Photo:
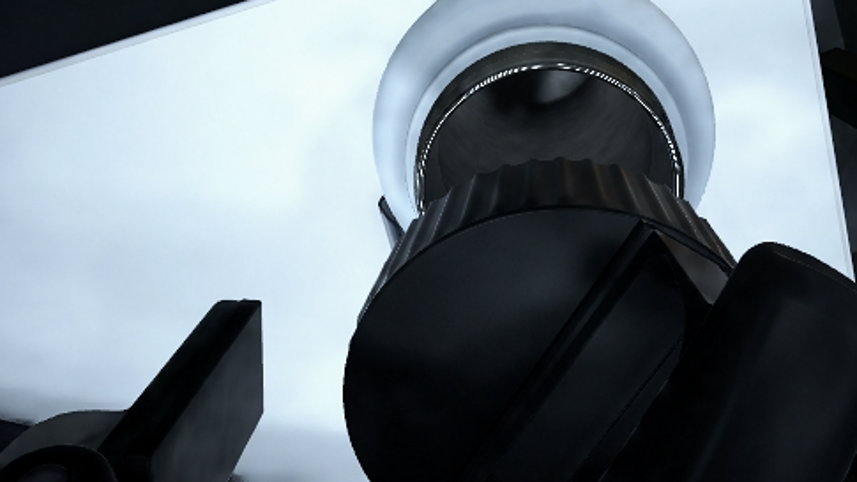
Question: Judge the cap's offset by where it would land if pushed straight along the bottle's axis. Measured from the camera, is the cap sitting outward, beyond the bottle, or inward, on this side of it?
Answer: Outward

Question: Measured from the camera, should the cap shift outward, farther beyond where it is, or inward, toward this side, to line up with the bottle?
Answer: Inward

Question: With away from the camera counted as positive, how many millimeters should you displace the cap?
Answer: -16.3 mm
